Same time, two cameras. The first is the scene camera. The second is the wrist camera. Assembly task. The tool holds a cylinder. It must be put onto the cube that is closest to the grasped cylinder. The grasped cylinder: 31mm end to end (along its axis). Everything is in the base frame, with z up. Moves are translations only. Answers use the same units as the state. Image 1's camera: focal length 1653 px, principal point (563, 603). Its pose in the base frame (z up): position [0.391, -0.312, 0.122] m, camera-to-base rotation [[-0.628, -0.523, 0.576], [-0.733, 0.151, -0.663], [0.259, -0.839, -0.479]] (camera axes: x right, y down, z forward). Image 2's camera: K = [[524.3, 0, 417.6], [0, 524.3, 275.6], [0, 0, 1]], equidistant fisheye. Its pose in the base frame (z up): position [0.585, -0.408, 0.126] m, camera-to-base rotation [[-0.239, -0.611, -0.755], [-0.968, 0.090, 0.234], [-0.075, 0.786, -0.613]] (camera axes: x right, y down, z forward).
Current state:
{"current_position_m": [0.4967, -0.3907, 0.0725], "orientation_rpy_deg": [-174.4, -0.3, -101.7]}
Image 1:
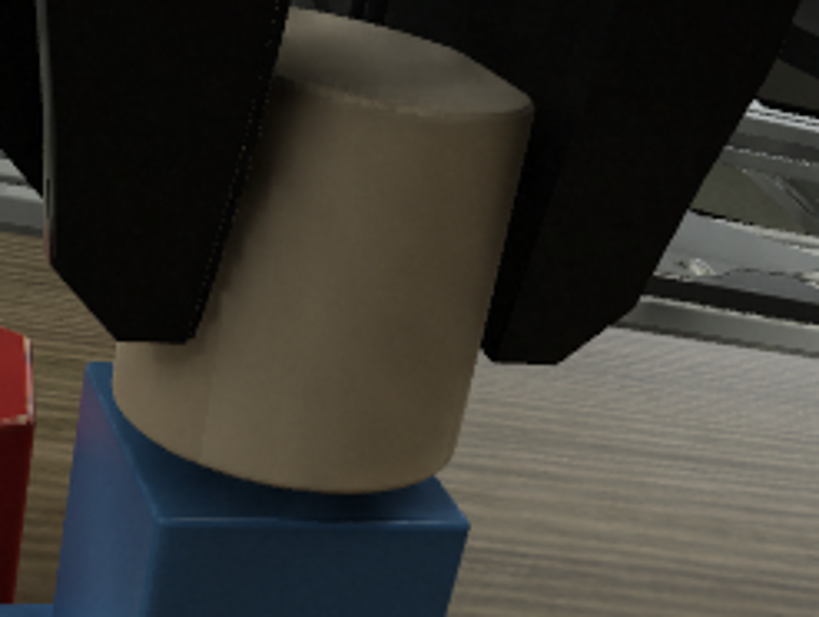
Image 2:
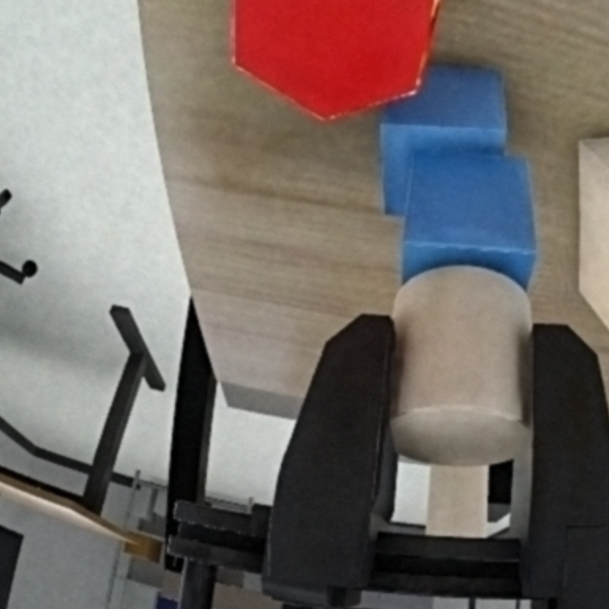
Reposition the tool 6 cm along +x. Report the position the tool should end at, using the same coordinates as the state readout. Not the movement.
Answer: [0.5567, -0.3907, 0.0725]
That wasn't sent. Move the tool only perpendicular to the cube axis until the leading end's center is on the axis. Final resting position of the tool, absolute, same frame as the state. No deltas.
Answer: [0.4986, -0.3913, 0.0725]
